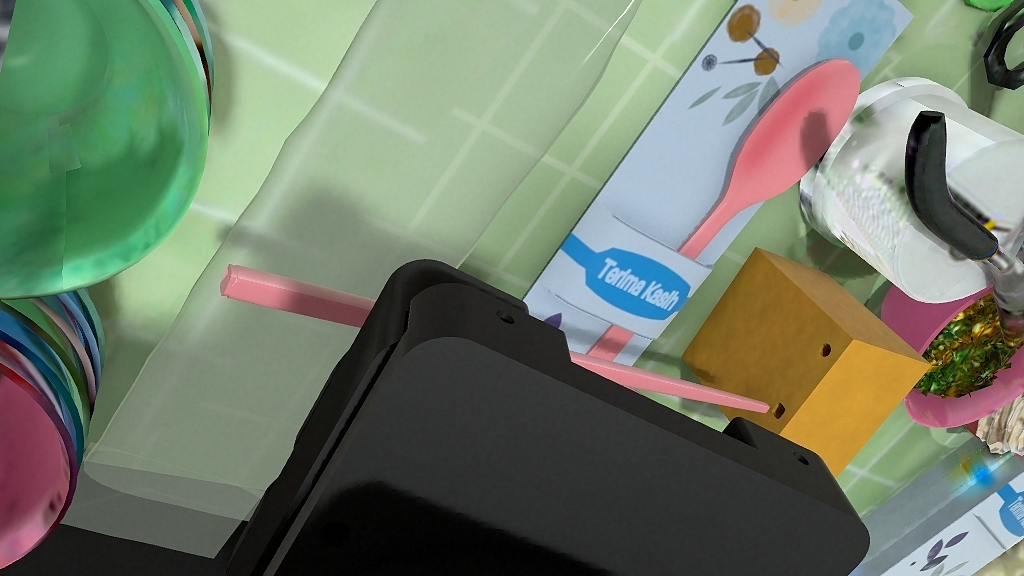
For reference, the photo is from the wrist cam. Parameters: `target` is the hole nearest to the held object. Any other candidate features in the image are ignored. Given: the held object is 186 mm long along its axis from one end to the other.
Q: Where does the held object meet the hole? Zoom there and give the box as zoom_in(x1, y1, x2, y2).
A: zoom_in(680, 300, 840, 460)
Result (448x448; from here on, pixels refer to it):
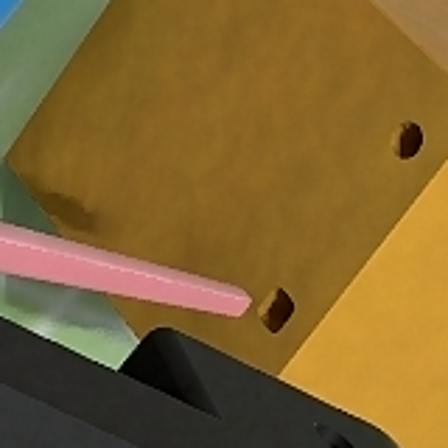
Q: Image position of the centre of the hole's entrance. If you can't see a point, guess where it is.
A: (276, 310)
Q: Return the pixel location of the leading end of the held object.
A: (238, 302)
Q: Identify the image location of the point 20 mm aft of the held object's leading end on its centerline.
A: (135, 277)
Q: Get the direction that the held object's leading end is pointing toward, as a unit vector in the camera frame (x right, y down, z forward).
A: [0.79, 0.23, 0.57]
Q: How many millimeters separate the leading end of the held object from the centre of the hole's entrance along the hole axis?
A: 10.4 mm
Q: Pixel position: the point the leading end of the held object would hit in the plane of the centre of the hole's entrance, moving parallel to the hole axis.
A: (296, 316)
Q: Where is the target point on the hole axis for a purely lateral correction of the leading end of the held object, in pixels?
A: (217, 295)
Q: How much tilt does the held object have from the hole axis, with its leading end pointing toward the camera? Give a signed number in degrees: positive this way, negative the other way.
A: -8
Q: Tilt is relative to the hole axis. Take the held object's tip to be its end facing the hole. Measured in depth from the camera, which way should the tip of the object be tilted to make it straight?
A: Toward the camera
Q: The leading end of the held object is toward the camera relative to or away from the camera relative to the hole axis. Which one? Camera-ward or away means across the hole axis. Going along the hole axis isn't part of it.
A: toward
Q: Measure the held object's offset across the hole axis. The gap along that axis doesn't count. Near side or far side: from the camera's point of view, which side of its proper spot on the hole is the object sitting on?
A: Near side
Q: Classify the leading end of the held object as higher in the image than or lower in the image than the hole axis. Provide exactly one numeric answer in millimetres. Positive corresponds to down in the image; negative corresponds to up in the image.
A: 0.2
